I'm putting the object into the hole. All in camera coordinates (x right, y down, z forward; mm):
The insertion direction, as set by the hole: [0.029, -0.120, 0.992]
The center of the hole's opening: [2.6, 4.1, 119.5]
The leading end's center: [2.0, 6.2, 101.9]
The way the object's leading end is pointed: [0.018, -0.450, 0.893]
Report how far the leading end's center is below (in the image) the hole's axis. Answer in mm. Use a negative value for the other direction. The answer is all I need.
0.0

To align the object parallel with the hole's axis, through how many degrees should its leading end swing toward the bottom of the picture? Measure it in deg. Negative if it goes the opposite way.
20

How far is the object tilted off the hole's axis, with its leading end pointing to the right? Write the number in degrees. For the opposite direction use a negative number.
0
